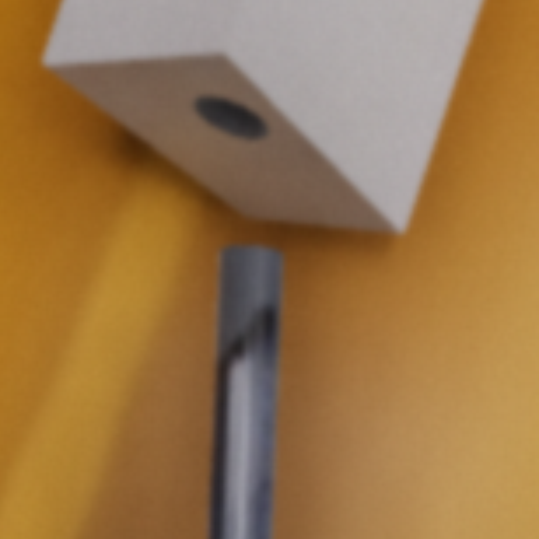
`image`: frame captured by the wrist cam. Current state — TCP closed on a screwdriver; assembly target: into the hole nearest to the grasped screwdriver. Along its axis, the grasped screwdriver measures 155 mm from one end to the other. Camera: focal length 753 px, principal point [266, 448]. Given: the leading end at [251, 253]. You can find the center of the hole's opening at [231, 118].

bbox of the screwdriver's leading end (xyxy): [218, 245, 283, 261]
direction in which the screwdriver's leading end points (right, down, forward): [0.04, -1.00, -0.02]
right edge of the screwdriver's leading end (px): [283, 255]
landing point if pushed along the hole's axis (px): [289, 139]
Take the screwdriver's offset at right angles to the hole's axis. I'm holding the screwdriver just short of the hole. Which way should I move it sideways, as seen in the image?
Left.
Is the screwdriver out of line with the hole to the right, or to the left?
right
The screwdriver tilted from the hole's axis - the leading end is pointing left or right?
left
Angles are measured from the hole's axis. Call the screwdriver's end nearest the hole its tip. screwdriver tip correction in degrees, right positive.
16
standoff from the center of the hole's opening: 13.1 mm
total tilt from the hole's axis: 17 degrees
